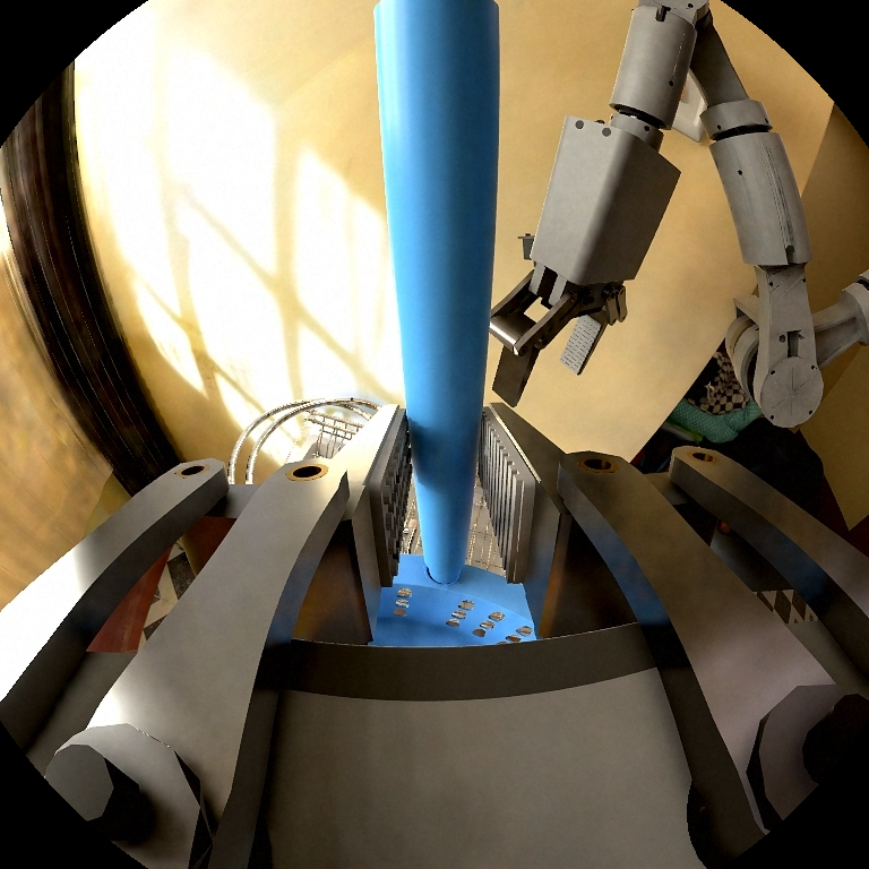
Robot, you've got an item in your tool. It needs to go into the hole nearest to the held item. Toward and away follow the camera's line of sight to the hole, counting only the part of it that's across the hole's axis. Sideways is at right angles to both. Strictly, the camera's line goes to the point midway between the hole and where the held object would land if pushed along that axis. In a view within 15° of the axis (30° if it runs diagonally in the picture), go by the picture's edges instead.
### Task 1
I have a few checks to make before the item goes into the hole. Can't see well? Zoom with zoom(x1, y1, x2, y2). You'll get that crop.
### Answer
zoom(390, 500, 510, 620)
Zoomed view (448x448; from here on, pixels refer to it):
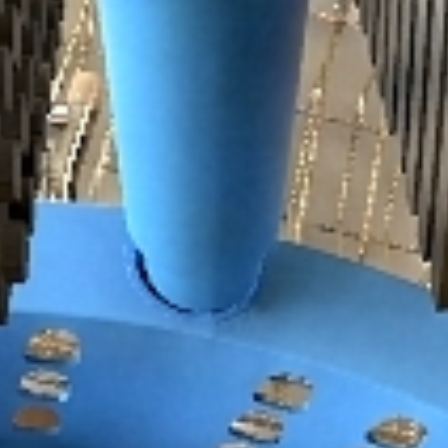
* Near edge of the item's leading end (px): [179, 308]
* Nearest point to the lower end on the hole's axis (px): [202, 248]
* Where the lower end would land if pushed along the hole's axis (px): [201, 264]
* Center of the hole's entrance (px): [199, 253]
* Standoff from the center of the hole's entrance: 2.0 mm
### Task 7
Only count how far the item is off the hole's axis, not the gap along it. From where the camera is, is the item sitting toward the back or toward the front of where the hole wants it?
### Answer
front
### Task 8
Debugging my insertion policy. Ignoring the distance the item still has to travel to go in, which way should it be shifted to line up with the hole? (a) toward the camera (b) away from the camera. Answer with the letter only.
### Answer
b
